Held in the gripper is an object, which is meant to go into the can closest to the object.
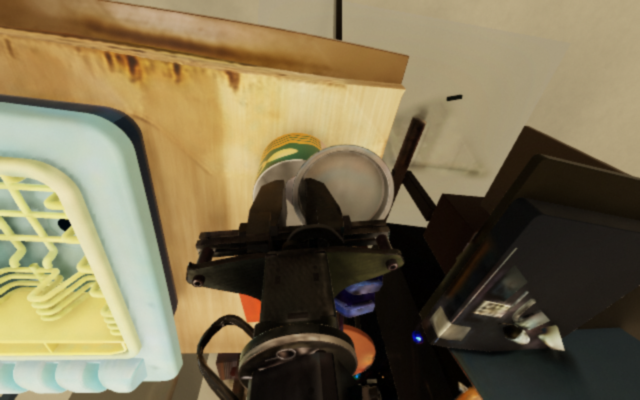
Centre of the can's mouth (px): [297, 199]
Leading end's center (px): [341, 191]
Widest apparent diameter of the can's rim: 86 px
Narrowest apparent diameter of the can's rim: 71 px
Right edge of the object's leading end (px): [384, 186]
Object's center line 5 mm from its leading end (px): [343, 194]
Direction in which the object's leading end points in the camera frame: [-0.07, -0.35, 0.93]
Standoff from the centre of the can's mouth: 10.7 mm
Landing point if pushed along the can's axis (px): [339, 183]
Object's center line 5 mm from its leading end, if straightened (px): [342, 196]
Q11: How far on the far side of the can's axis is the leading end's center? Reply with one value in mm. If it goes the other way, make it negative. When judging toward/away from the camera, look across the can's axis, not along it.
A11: -8.8
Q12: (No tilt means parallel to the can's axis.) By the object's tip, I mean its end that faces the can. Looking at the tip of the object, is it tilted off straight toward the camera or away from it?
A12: Away
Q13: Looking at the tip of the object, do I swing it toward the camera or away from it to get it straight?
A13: Toward
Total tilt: 13.4°
